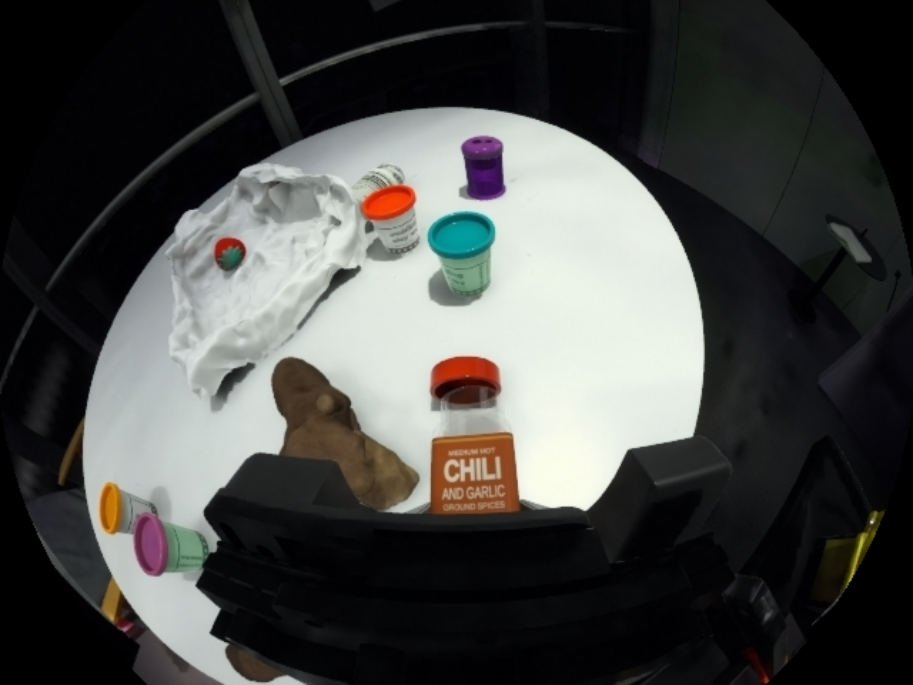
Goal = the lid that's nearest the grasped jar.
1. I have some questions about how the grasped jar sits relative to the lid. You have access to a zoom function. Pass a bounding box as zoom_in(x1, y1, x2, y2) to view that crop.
zoom_in(380, 360, 560, 540)
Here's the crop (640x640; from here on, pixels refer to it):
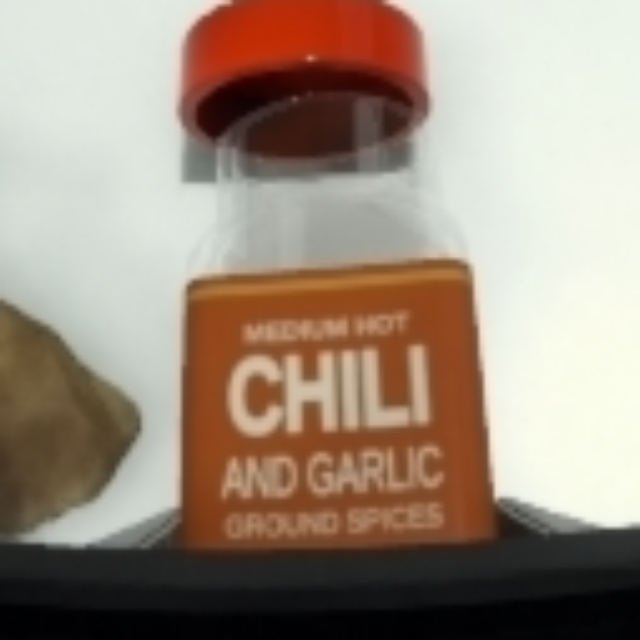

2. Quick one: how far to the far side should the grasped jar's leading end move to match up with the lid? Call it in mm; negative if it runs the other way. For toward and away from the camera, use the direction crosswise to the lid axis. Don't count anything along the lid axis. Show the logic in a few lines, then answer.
Leading end at (328, 152), lid at (304, 115)
Gap along the axis ≈ 6.9 mm
Pushed straight in, it lands at (327, 115)
Its miss has a component of 0.6 px to the far side
Scale that way ≈ 2.28 px/mm
Offset = 0.6 / 2.28 = 0.3 mm
Answer: -0.3

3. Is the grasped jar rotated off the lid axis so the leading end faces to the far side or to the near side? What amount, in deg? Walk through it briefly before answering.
If it were straight, the grasped jar would be seen about 69° from end-on
It's seen about 60° from end-on
Its tail end leans 69 - 60 = 9° to the near side, so its leading end points to the far side
Answer: far side, 9 deg

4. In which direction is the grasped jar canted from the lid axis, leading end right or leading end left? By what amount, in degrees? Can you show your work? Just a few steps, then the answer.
Leading end at (328, 152)
50 mm back along its center line: (340, 437)
If it were straight, that would be at (336, 447)
The difference has a component of 3.0 px right
At about 6.54 px/mm, that's 3.0 / 6.54 = 0.5 mm
Its tail end leans asin(0.5 / 50) = 1° that way, so its leading end points left
Answer: left, 1 deg
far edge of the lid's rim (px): (306, 155)
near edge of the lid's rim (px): (302, 66)
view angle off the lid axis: 67 deg
